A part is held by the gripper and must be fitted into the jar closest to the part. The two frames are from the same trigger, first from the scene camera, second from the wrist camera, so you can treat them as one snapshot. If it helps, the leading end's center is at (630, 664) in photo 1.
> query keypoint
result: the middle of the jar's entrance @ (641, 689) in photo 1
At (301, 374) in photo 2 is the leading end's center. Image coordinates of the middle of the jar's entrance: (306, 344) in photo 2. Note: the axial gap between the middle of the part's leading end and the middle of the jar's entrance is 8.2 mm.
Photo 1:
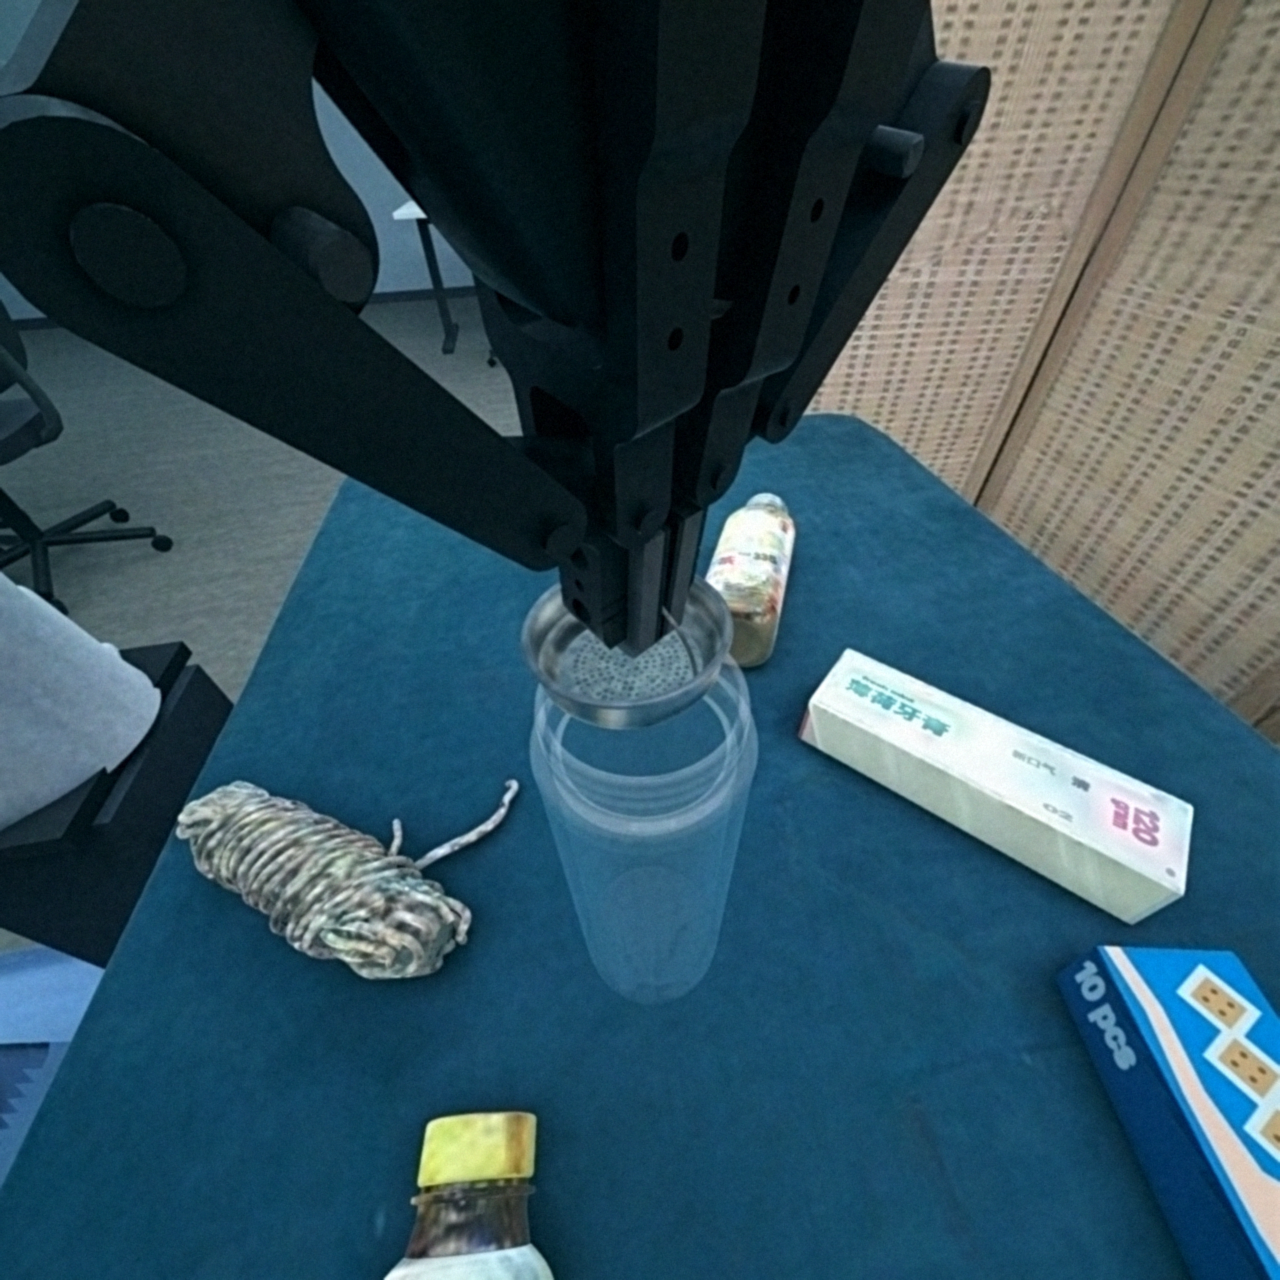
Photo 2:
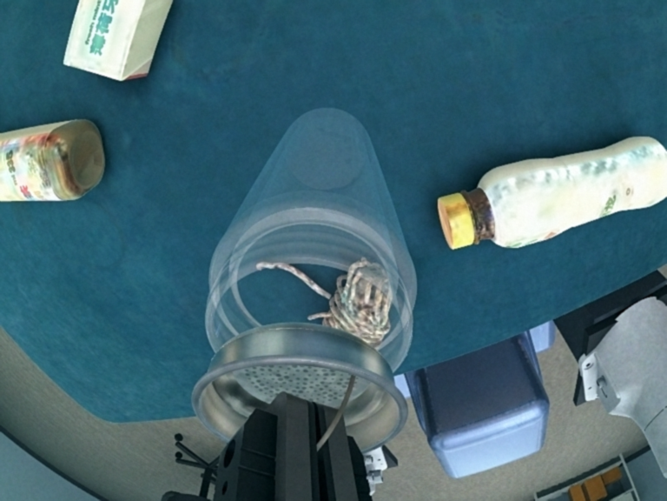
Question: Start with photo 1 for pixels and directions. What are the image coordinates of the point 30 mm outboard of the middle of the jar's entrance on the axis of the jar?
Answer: (637, 605)
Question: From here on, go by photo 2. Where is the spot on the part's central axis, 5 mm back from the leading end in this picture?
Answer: (300, 389)
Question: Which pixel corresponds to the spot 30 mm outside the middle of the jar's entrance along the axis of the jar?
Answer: (298, 442)
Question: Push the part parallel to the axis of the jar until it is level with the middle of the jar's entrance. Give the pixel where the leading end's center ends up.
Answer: (303, 351)
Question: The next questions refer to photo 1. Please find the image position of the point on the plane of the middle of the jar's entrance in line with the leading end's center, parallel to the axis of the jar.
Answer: (632, 685)
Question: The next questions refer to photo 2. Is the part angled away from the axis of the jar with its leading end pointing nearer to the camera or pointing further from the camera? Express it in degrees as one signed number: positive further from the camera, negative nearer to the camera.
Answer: -2
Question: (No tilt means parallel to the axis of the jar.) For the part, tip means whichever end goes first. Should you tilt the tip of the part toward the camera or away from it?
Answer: away
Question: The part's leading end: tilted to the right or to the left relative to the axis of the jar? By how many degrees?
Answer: 2 degrees left
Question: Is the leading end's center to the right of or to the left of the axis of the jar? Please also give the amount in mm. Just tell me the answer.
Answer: 0.6 mm left
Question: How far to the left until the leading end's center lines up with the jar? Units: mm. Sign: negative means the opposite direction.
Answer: -0.6
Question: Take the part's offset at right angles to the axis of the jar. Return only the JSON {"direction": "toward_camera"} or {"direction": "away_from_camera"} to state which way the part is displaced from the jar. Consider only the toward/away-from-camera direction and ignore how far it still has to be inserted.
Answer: {"direction": "away_from_camera"}
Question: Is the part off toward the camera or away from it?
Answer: away
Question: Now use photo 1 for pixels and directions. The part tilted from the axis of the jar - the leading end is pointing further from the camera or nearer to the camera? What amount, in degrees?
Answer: 1 degree further
